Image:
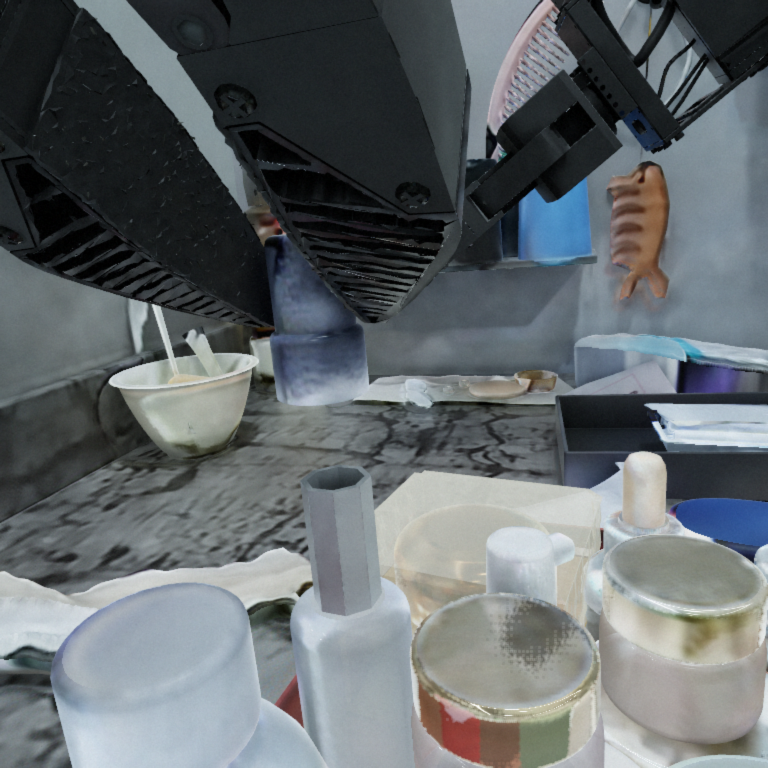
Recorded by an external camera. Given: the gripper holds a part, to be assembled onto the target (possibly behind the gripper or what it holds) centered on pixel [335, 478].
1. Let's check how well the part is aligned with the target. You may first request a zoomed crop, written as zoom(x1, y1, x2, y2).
zoom(150, 240, 480, 570)
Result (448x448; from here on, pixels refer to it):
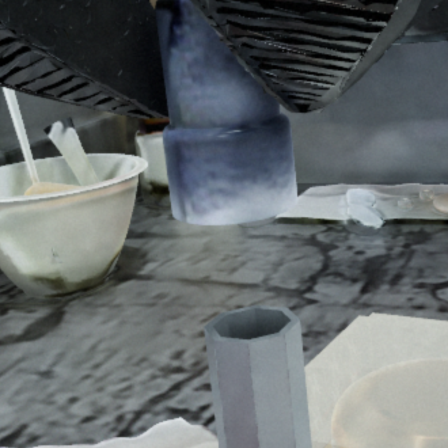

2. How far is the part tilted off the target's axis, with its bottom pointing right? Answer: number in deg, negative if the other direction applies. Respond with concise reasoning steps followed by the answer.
Bottom at x=235, y=206
20 mm back along its center line: x=222, y=87
If it were straight, that would be at x=222, y=87
The difference has a component of 0.3 px left
At about 6.22 px/mm, that's 0.3 / 6.22 = 0.0 mm
Its rear end leans asin(0.0 / 20) = 0° that way
Answer: 0

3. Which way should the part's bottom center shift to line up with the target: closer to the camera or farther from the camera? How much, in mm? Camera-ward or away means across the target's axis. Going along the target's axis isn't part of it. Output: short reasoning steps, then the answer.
Bottom at x=235, y=206, target at x=251, y=323
Gap along the axis ≈ 19.9 mm
Pushed straight on, it lands at x=247, y=316
Its miss has a component of 7.2 px farther from the camera
Scale that way ≈ 2.23 px/mm
Offset = 7.2 / 2.23 = 3.2 mm
Answer: closer, 3.2 mm

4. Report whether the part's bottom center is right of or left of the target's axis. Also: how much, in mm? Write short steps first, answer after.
Bottom at x=235, y=206, target at x=251, y=323
Gap along the axis ≈ 19.9 mm
Pushed straight on, it lands at x=247, y=316
Its miss has a component of 3.4 px left
Scale that way ≈ 5.86 px/mm
Offset = 3.4 / 5.86 = 0.6 mm
Answer: left, 0.6 mm

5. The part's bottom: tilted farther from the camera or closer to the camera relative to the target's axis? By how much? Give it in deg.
farther, 1°

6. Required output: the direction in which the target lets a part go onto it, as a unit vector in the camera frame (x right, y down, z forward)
[0.08, 0.97, 0.25]

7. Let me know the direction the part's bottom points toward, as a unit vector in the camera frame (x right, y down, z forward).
[0.08, 0.96, 0.26]
